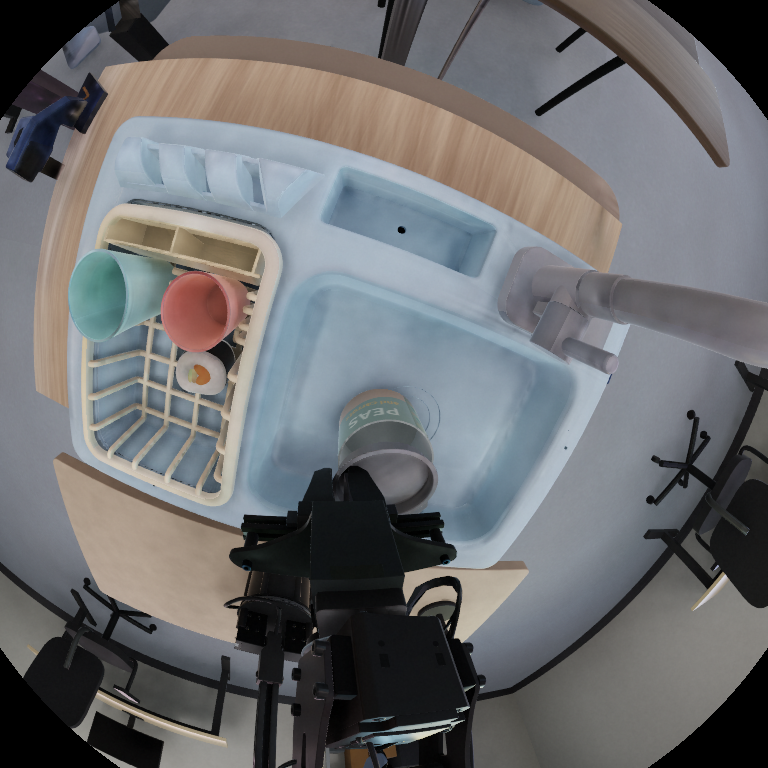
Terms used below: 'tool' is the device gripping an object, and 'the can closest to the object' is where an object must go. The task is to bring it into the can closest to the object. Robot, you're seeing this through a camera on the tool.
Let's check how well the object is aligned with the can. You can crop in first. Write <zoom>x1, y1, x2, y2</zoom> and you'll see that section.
<zoom>250, 320, 460, 530</zoom>
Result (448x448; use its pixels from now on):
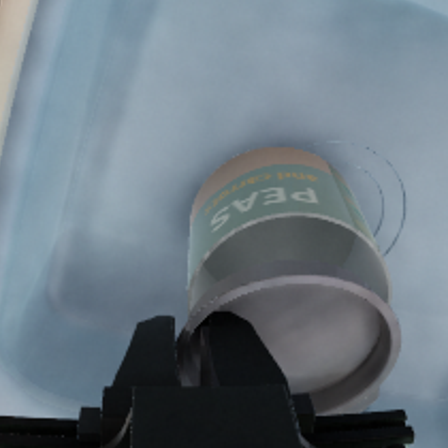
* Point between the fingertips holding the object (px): (187, 351)
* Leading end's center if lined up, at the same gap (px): (293, 317)
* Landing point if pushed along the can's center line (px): (282, 321)
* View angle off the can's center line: 34°
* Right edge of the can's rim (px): (388, 285)
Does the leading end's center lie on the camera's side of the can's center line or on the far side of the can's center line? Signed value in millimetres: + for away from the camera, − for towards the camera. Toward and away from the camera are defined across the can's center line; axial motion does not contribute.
+5.3
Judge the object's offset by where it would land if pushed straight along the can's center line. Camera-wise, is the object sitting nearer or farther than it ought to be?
farther
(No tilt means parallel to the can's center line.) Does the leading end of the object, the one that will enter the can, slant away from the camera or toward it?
toward
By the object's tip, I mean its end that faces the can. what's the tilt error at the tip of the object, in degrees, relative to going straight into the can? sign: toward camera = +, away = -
+11°
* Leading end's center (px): (284, 333)
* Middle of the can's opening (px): (290, 305)
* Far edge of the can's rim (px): (304, 379)
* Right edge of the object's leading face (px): (382, 314)
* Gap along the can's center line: 6.7 mm
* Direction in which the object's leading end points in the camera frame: [-0.13, -0.51, 0.85]
